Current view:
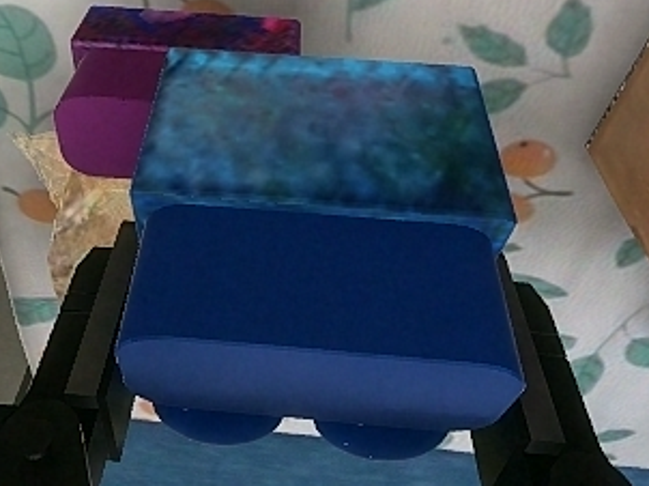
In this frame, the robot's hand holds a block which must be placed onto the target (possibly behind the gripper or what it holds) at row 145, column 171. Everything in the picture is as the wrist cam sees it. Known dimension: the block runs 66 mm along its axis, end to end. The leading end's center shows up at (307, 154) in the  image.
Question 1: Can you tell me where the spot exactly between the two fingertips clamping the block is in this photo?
(305, 267)
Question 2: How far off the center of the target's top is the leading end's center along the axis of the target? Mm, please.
5 mm
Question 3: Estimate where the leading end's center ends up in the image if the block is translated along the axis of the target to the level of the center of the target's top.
(307, 138)
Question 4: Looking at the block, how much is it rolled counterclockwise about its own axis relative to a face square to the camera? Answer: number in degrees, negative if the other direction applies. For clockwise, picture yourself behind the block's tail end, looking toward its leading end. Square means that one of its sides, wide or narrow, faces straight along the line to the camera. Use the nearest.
-4
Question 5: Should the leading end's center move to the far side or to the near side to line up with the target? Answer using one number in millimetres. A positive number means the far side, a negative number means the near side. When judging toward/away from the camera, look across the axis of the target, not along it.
+8
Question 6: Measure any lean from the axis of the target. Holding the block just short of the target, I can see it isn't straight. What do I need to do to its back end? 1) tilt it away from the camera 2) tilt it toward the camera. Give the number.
2
